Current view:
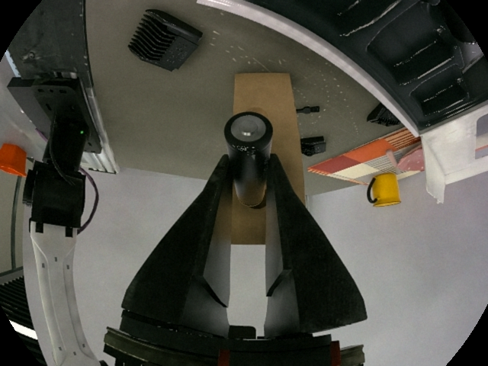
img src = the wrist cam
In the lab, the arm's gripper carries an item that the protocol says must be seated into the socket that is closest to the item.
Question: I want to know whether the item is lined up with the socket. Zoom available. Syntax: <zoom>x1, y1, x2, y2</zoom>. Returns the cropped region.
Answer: <zoom>190, 110, 300, 220</zoom>
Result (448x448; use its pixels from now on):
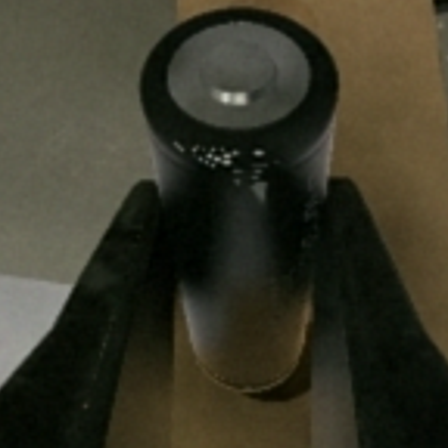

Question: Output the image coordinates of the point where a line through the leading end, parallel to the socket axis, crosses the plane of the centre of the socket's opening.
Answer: (248, 342)

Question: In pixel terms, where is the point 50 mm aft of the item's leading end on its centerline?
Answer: (242, 176)

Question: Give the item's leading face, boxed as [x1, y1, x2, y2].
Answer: [193, 290, 303, 393]

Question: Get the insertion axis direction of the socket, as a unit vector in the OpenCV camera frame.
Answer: [0.07, 0.25, 0.96]

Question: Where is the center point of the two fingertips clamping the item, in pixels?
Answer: (244, 268)

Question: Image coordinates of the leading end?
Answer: (247, 340)

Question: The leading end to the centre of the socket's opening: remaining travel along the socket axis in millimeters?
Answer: Can't tell exactly from nearly end-on: probably 0 to 10 mm. A look from the side would help.

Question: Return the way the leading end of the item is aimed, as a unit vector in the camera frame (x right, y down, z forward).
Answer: [0.04, 0.40, 0.91]

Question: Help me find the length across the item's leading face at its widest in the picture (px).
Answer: 110 px

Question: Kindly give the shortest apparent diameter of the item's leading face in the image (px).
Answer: 102 px

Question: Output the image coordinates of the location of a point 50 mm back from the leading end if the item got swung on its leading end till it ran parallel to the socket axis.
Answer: (232, 244)

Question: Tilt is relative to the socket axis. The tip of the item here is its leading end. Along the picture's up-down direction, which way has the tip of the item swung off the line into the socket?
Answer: Downward

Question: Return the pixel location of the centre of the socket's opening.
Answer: (273, 343)

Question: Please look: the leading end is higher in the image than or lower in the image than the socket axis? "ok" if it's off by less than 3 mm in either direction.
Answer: ok
